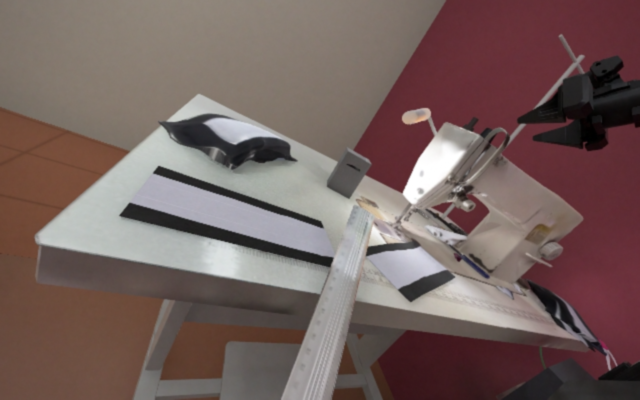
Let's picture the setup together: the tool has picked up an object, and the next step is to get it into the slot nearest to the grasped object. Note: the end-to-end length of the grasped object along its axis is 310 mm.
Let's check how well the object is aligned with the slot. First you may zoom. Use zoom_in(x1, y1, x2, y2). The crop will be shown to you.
zoom_in(300, 110, 460, 270)
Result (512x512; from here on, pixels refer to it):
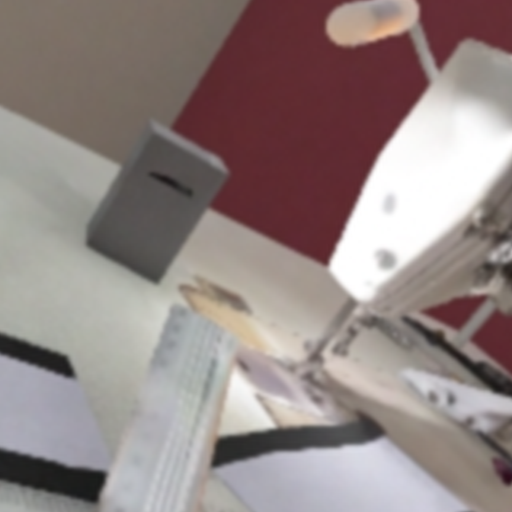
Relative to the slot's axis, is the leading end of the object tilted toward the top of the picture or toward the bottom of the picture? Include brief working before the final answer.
Leading end at [207, 320]
50 mm back along its center line: [180, 408]
If it were straight, that would be at [225, 383]
The difference has a component of 30.8 px toward the bottom of the picture
At about 2.7 px/mm, that's 30.8 / 2.7 = 11.4 mm
Its rear end leans asin(11.4 / 50) = 13° that way, so its leading end points toward the top of the picture
Answer: Up
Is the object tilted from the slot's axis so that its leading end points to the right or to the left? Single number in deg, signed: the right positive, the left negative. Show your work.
Leading end at [207, 320]
50 mm back along its center line: [180, 408]
If it were straight, that would be at [225, 383]
The difference has a component of 41.7 px to the left
At about 3.09 px/mm, that's 41.7 / 3.09 = 13.5 mm
Its rear end leans asin(13.5 / 50) = 16° that way, so its leading end points to the right
Answer: +16
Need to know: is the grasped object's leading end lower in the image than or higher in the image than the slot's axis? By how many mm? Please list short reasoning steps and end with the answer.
Leading end at [207, 320], slot at [170, 182]
Gap along the axis ≈ 203.3 mm
Pushed straight in, it lands at [168, 187]
Its miss has a component of 5.3 px toward the bottom of the picture
Scale that way ≈ 1.57 px/mm
Offset = 5.3 / 1.57 = 3.4 mm
Answer: 3.4 mm lower
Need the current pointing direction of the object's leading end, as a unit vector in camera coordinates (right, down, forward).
[0.32, -0.55, 0.77]
